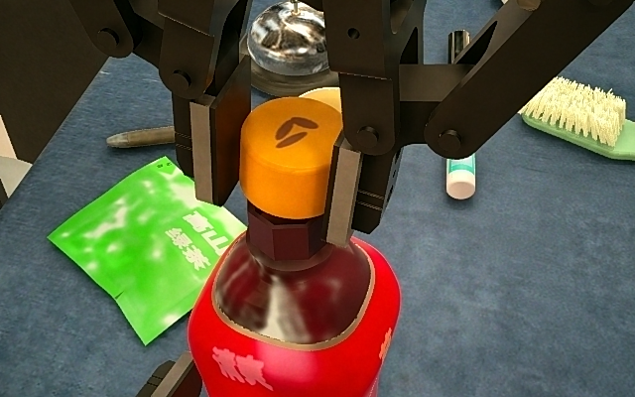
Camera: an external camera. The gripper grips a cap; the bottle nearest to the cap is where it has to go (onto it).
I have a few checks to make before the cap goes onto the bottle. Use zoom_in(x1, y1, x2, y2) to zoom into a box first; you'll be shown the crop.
zoom_in(200, 80, 390, 270)
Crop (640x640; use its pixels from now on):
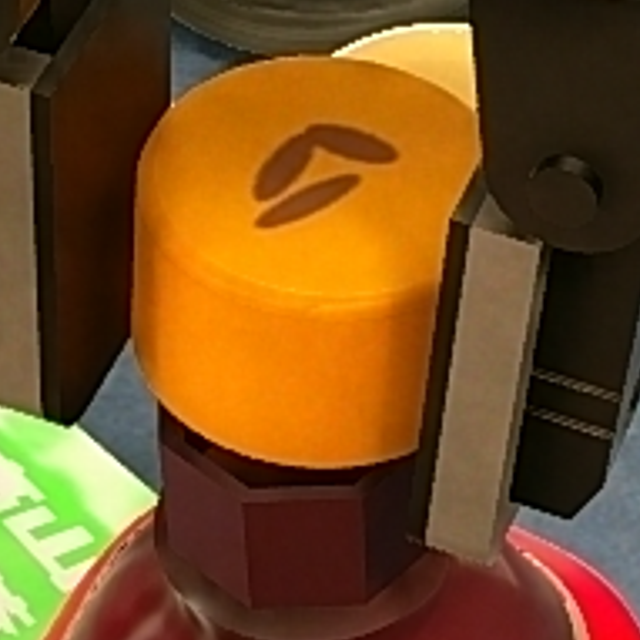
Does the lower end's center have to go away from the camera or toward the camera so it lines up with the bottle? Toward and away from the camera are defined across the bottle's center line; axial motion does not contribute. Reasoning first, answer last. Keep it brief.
Lower end at x=317, y=333, bottle at x=299, y=391
Gap along the axis ≈ 4.6 mm
Pushed straight on, it lands at x=319, y=371
Its miss has a component of 18.9 px away from the camera
Scale that way ≈ 8.99 px/mm
Offset = 18.9 / 8.99 = 2.1 mm
=> Toward
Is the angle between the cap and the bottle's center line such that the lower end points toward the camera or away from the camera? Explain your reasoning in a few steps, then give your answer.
Lower end at x=317, y=333
10 mm back along its center line: x=323, y=245
If it were straight, that would be at x=313, y=248
The difference has a component of 3.4 px away from the camera
At about 9.0 px/mm, that's 3.4 / 9.0 = 0.4 mm
Its tail end leans asin(0.4 / 10) = 2° that way, so its lower end points toward the camera
=> Toward
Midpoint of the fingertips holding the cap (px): x=284, y=352
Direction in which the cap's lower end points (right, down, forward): [-0.07, 0.69, 0.72]
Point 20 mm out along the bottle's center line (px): x=290, y=220
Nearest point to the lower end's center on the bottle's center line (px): x=297, y=353
